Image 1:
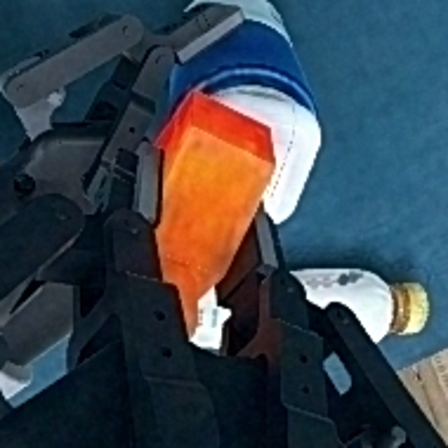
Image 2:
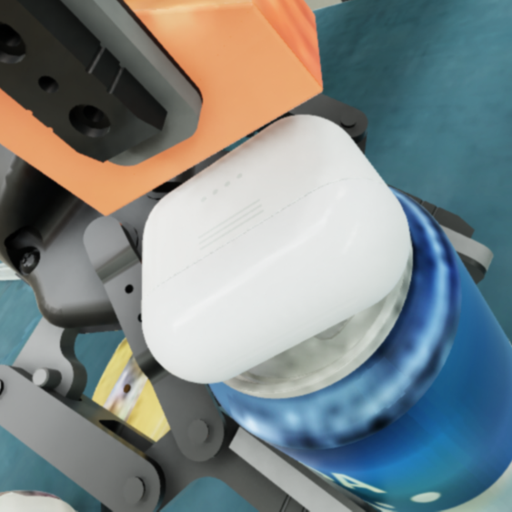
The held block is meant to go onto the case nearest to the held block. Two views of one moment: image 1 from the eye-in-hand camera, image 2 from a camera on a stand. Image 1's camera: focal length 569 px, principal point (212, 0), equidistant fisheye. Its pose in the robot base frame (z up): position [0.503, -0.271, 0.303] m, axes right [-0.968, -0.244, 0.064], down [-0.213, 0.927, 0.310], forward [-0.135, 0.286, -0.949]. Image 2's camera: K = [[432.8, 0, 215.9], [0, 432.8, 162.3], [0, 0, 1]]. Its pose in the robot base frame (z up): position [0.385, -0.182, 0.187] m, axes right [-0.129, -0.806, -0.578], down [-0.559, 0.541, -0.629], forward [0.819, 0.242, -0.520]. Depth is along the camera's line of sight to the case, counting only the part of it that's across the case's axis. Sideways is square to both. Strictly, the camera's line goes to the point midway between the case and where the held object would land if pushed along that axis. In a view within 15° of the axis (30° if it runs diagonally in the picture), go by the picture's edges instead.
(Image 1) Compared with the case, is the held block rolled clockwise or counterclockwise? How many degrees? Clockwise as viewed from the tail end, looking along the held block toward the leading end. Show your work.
Across its leading end, its midline runs from (147, 153) to (222, 187)
Matched to the case, that would run from (143, 162) to (226, 178)
So it's rolled about 17° clockwise
Answer: 17° clockwise
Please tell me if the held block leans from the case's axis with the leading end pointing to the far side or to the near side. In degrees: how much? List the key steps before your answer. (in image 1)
If it were straight, the held block would be seen about 35° from end-on
It's seen about 40° from end-on
Its tail end leans 40 - 35 = 5° to the far side, so its leading end points to the near side
Answer: 5° to the near side
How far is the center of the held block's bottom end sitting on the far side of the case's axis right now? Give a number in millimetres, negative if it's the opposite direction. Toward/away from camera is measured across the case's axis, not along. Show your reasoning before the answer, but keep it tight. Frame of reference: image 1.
Image 1: leading end at (185, 171), case at (253, 179)
Image 2: leading end at (205, 122), case at (225, 206)
Let g be the gap along the axis, d the offset away from image 1's camera, and s the offset to the right in image 1
s ≈ -23.3 mm
In image 1 it looks -7.6 mm out along the axis: 0.6 g + 0.8 d + 0.07 s = -7.6
In image 2 it looks 17.3 mm out along the axis: 0.8 g - 0.59 s = 17.3
Solving: g = 4.4 mm, d = -10.8 mm
Answer: -10.8
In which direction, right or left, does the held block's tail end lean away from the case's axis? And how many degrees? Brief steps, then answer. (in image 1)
Leading end at (185, 171)
50 mm back along its center line: (180, 284)
If it were straight, that would be at (190, 274)
The difference has a component of 12.0 px left
At about 3.66 px/mm, that's 12.0 / 3.66 = 3.3 mm
Its tail end leans asin(3.3 / 50) = 4° that way, so its leading end points right
Answer: 4° left
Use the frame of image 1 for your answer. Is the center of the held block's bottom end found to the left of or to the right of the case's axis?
left
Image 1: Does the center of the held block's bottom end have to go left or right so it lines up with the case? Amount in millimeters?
23.3 mm right
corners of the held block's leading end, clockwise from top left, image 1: (193, 87), (271, 126), (179, 237), (108, 207)
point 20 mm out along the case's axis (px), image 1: (261, 214)
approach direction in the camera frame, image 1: [-0.06, -0.31, 0.95]
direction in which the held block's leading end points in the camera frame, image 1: [-0.01, -0.39, 0.92]
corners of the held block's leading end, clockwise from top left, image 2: (135, 139), (316, 15), (324, 92), (105, 217)
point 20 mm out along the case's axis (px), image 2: (157, 137)
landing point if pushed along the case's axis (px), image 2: (215, 134)
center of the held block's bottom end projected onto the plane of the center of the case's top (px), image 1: (185, 164)
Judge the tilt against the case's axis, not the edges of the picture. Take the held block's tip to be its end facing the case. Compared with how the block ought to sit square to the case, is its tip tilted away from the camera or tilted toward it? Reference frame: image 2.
Toward it
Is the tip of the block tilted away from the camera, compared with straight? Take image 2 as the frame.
No
